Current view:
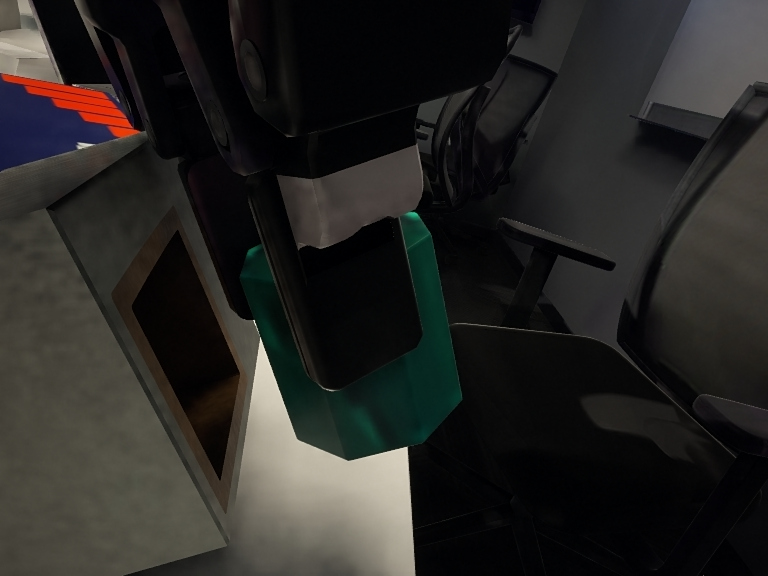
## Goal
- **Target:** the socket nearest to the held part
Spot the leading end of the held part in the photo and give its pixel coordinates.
(272, 345)
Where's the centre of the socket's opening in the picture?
(197, 346)
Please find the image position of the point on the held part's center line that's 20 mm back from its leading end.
(361, 323)
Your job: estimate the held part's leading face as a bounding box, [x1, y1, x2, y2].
[236, 248, 299, 445]
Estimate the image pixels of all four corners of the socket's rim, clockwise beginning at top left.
(177, 228), (240, 374), (220, 482), (128, 303)
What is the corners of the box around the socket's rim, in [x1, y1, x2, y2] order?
[128, 228, 240, 482]
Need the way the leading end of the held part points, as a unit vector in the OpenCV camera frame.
[-0.97, 0.25, -0.02]
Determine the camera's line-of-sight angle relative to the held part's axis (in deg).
79 degrees
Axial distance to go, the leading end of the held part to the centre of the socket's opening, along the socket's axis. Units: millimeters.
16 mm
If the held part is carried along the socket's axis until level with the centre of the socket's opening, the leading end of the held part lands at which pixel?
(202, 365)
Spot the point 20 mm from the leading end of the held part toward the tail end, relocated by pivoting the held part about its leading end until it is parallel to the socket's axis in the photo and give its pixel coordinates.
(360, 321)
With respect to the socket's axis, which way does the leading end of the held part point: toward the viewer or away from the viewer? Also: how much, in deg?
0 degrees
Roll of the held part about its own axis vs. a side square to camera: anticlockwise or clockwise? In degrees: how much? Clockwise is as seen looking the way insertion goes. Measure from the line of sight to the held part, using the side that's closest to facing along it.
Anticlockwise, 26 degrees
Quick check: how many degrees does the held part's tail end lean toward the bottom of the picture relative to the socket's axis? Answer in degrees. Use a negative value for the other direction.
+1
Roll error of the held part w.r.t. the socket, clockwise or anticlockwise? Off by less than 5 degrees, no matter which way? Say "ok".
ok
